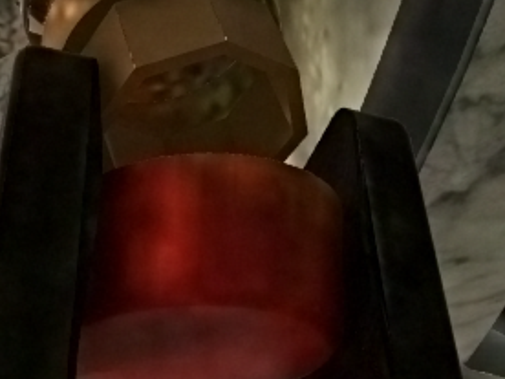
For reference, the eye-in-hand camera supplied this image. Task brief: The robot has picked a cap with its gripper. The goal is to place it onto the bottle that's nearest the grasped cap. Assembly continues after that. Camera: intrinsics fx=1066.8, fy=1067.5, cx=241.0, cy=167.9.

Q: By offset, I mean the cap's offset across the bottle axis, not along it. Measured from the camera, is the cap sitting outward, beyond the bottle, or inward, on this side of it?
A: Outward
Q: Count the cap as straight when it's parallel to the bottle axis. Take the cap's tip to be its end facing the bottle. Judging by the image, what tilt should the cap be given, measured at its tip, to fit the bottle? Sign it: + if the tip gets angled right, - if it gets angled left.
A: -16°
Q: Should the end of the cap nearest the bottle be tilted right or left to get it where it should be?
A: left
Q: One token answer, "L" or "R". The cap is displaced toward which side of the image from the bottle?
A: L
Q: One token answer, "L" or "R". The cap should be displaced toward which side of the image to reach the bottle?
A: R
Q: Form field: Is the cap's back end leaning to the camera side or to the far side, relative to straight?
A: The back end leans 11° to the far side.
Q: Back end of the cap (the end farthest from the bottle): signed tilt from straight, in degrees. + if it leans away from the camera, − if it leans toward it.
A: 11°
